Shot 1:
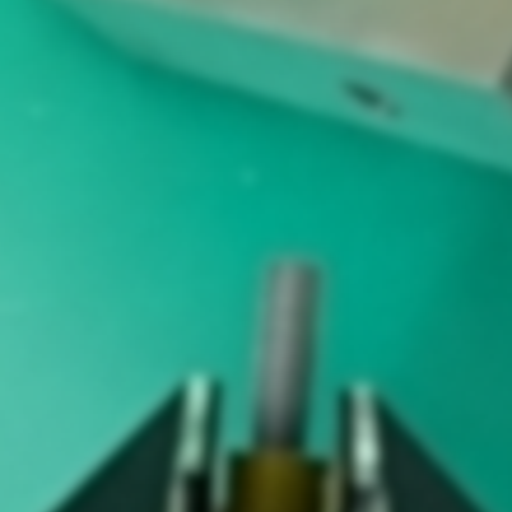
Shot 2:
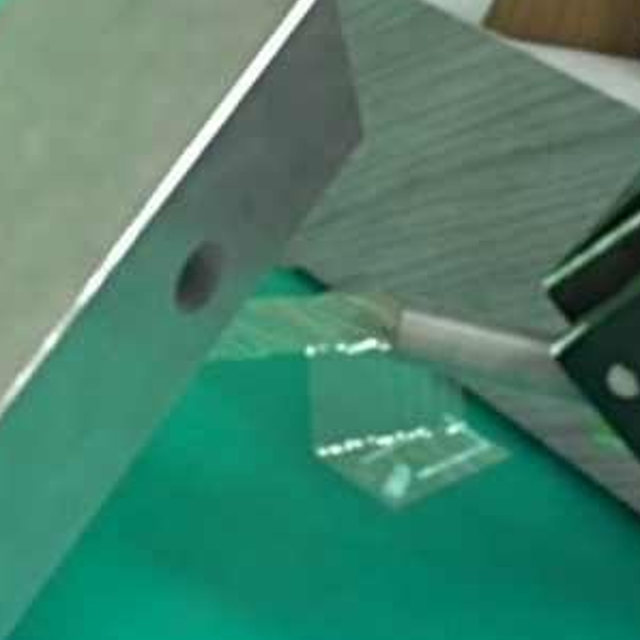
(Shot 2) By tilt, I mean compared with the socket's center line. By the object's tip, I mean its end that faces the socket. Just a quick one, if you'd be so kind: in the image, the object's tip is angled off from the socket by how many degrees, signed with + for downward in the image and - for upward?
+13°
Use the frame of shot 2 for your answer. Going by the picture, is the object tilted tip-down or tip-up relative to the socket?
tip-down
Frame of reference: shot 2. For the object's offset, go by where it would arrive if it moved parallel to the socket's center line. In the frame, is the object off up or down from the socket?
up
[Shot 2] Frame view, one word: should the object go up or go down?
down
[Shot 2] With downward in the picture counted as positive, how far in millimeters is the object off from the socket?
-5.5 mm
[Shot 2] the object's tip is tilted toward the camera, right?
yes
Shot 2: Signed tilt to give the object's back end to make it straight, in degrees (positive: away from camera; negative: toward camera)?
-19°
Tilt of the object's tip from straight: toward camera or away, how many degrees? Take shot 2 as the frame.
Toward, 19°
